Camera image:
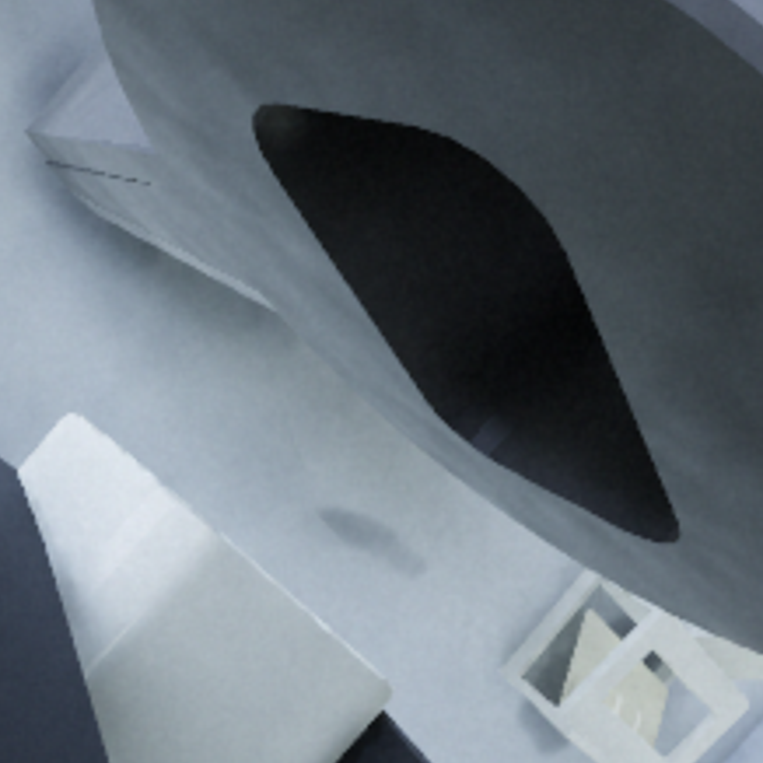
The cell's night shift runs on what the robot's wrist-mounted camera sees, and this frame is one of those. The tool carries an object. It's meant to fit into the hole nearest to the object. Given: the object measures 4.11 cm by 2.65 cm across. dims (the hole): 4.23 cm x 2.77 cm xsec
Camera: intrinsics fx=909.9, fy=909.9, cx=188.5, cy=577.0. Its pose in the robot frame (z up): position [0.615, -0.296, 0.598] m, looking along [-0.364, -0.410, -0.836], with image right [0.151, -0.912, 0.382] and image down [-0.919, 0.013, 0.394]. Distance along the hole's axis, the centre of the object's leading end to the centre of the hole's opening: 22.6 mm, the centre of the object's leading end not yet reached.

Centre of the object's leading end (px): (241, 554)
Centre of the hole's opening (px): (473, 346)
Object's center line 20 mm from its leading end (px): (111, 705)
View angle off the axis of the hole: 71 degrees
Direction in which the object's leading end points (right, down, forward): [0.65, -0.76, -0.04]
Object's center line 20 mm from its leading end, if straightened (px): (109, 702)
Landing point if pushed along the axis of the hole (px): (393, 382)
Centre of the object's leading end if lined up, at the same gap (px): (268, 575)

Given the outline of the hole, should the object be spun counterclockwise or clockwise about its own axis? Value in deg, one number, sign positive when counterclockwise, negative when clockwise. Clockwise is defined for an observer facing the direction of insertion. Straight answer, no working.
-3

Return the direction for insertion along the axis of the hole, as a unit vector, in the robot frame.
[0.81, -0.59, 0.00]

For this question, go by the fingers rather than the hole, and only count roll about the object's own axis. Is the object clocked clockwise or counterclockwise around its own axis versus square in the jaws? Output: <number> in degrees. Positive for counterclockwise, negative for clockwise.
-9

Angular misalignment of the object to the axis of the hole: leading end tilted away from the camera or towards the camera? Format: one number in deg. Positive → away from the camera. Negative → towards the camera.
0

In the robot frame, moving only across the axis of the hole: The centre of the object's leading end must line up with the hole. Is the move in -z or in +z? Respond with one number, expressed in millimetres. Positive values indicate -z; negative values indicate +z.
-20

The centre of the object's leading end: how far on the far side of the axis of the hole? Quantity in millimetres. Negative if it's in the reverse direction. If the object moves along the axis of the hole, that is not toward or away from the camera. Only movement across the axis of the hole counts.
23

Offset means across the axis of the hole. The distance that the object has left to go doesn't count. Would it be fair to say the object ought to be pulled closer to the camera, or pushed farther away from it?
pulled

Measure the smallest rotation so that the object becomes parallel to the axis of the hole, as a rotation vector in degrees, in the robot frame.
[0, -1, -1]

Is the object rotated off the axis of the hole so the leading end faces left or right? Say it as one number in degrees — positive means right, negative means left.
-1
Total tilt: 1 degree
